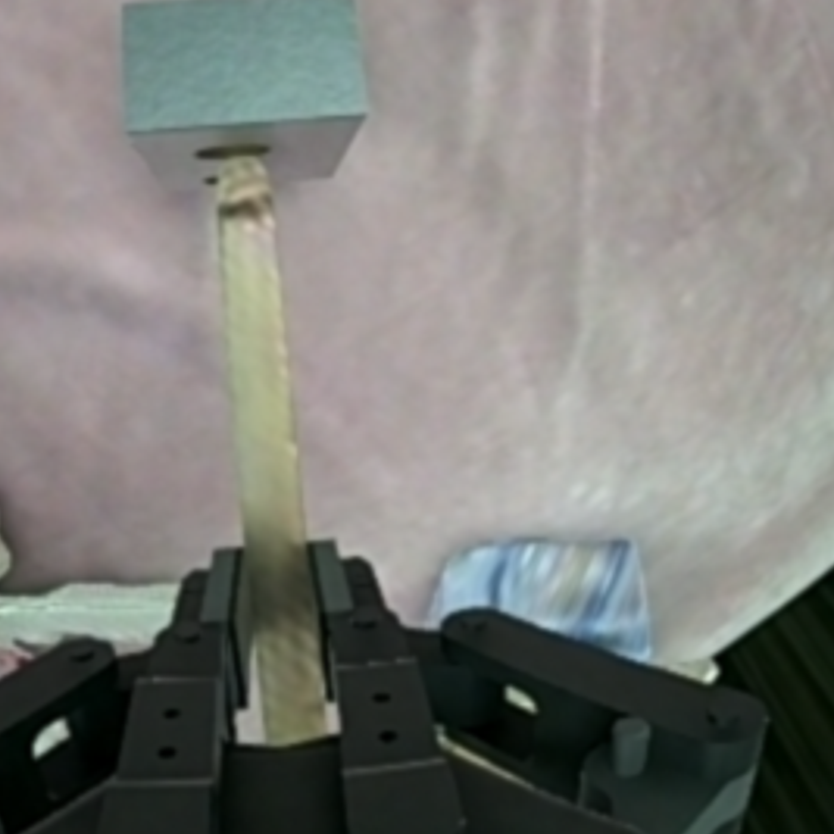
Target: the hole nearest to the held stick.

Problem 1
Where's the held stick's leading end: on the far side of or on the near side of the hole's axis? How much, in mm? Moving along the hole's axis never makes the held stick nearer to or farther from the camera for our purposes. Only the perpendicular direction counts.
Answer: Can't tell exactly from this view: somewhere between 12.0 mm to the near side and 4.0 mm to the far side. I'd look again from closer, or from another side.

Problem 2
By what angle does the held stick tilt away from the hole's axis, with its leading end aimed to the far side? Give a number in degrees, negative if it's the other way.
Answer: 11

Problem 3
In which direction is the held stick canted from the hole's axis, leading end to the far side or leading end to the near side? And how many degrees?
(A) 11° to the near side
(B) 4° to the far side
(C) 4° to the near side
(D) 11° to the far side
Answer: D

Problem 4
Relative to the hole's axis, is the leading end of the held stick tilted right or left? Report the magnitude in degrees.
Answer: 0°
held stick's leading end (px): x=241, y=161
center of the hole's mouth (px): x=231, y=152
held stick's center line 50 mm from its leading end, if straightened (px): x=257, y=351
